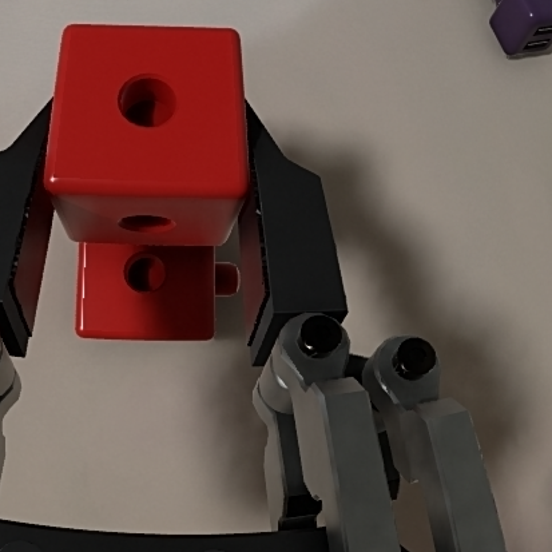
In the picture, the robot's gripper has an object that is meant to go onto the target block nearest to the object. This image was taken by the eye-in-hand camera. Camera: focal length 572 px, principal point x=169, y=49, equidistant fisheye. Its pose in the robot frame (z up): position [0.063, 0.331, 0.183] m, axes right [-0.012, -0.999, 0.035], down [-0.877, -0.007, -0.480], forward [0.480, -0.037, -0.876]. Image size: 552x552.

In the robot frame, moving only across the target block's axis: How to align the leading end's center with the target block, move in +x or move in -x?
-x
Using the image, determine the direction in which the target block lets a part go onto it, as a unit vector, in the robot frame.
[0.00, 0.00, -1.00]
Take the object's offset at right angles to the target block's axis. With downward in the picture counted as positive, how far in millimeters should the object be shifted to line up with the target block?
+3.1 mm
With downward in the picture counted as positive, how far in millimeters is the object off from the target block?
-3.1 mm
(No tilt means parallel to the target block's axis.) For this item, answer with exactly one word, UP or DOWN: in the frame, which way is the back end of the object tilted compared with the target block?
UP
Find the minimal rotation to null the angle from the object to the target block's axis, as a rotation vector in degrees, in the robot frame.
[0, -6, 0]
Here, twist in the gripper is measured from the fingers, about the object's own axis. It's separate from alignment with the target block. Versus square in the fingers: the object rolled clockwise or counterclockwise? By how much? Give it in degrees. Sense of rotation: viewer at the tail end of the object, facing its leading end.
1° counterclockwise
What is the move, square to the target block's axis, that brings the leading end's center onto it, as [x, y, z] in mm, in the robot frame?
[-3.1, 0.0, 0.0]
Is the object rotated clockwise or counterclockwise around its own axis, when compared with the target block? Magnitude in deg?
0°
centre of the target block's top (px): x=148, y=204
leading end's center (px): x=148, y=174
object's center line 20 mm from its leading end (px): x=148, y=136
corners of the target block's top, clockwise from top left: x=91, y=82, x=211, y=85, x=214, y=338, x=77, y=335
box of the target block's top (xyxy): [77, 82, 214, 338]
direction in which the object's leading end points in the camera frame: [-0.03, 0.57, 0.82]
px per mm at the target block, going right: 3.9
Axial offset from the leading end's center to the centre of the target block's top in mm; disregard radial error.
Hard to tell when looking along the axis: roughly 9 to 25 mm. A side view would help.
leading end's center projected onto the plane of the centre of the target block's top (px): x=148, y=193
